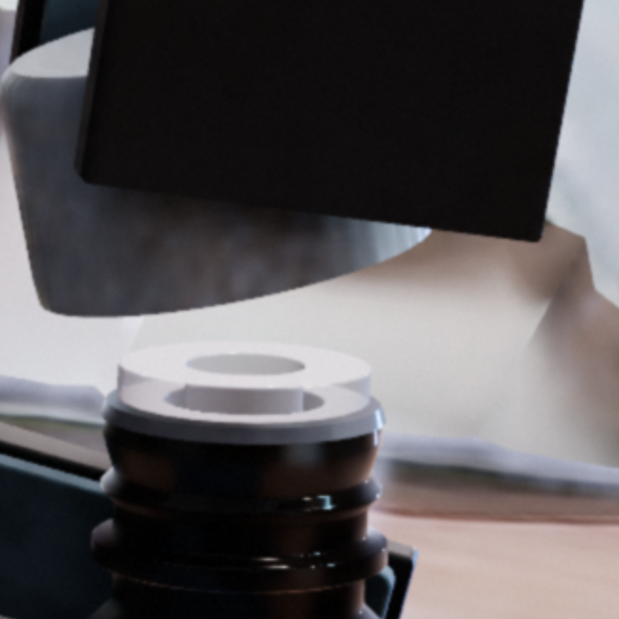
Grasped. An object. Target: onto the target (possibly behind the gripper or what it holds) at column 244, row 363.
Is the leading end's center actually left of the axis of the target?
Yes

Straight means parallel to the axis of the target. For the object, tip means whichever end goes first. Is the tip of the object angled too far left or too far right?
Too far right

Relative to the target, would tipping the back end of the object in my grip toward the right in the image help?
Yes

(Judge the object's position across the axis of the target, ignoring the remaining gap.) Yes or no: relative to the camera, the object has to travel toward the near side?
Yes

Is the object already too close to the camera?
No

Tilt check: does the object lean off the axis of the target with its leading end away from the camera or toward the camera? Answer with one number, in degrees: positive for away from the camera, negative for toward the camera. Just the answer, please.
1

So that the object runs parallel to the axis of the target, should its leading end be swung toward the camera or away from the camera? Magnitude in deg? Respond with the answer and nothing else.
1° toward
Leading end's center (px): (235, 262)
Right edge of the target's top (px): (372, 367)
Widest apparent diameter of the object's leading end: 403 px
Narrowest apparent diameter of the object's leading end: 76 px
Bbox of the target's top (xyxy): [118, 340, 371, 388]
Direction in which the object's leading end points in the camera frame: [0.18, 0.96, 0.22]
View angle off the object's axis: 79°
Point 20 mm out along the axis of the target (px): (253, 67)
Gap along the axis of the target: 6 mm
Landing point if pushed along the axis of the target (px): (233, 350)
